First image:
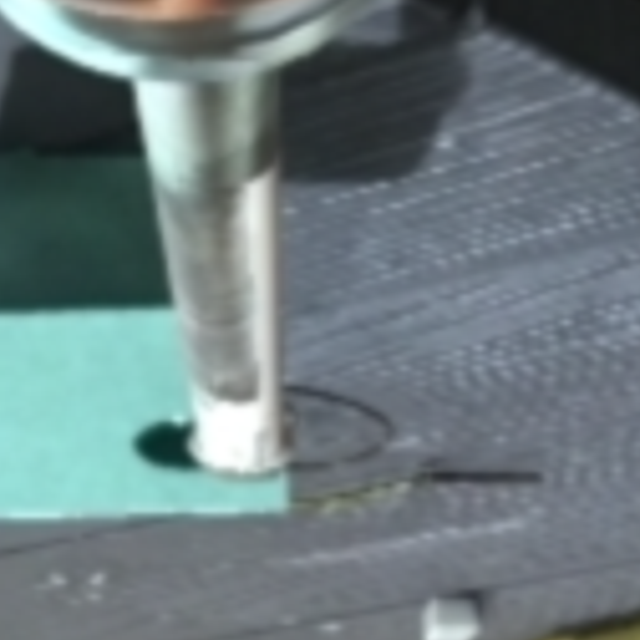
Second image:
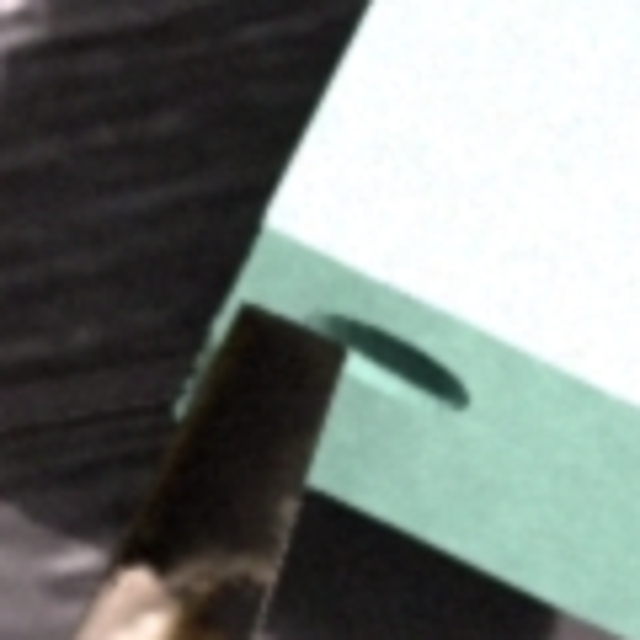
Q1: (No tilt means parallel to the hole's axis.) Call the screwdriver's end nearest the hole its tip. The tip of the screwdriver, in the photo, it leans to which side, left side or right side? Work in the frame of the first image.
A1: right
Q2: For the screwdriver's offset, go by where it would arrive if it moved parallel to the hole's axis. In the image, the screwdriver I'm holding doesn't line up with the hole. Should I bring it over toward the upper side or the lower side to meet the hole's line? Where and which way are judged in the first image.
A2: upper
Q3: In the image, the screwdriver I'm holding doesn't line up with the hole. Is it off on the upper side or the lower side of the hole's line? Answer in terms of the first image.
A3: lower
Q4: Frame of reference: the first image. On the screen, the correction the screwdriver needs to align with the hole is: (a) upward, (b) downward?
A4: (a) upward
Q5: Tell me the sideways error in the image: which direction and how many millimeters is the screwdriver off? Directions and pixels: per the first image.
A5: Right, 5.2 mm
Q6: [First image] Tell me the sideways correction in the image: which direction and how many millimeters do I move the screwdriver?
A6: Left, 5.2 mm
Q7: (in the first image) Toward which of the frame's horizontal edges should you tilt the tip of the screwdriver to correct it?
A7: Toward the top edge
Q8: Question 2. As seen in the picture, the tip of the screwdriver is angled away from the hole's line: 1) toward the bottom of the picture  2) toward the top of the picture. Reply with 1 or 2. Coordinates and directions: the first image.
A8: 1
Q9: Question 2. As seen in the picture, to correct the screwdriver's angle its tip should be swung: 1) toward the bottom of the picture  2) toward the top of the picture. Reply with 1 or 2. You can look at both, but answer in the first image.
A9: 2
